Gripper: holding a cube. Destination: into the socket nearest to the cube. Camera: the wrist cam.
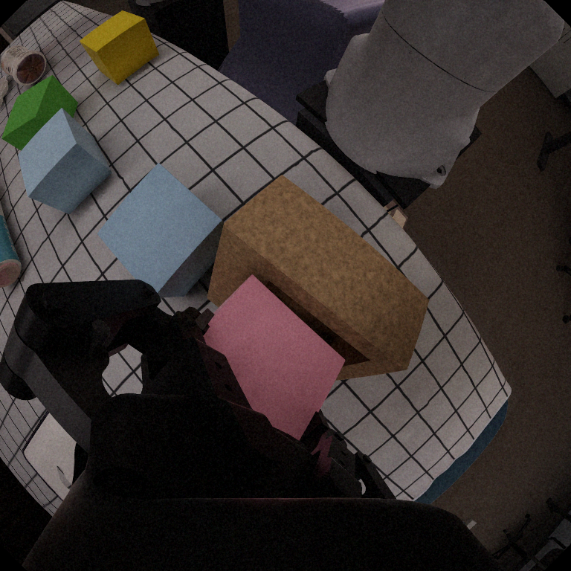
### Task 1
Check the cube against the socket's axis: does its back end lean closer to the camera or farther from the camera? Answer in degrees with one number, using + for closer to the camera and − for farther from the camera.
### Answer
+5

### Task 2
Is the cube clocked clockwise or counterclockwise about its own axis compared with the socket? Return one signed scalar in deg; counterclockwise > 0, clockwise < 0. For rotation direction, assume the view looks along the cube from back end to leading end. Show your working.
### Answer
Across its leading end, its midline runs from (231, 294) to (311, 365)
Matched to the socket, that would run from (229, 297) to (315, 364)
So it's rolled about 8° clockwise
Answer: -8

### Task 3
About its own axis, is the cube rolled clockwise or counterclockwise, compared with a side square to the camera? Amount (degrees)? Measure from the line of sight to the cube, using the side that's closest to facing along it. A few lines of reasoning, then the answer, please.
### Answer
Across its leading end, its midline runs from (231, 294) to (311, 365)
Square to the camera, that would run from (228, 300) to (318, 363)
So it's rolled about 15° clockwise
Answer: Clockwise, 15°

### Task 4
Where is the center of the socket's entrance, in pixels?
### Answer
(296, 335)

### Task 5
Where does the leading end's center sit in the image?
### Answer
(272, 332)

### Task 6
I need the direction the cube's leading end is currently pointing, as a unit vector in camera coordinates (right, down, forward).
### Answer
[0.50, -0.65, 0.57]

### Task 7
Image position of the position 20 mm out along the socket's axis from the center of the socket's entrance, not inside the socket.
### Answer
(279, 361)

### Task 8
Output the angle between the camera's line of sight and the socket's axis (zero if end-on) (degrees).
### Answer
68°

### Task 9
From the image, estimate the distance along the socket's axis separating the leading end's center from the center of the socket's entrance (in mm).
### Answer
5.8 mm

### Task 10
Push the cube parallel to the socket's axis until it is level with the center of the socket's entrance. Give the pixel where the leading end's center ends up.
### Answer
(277, 325)
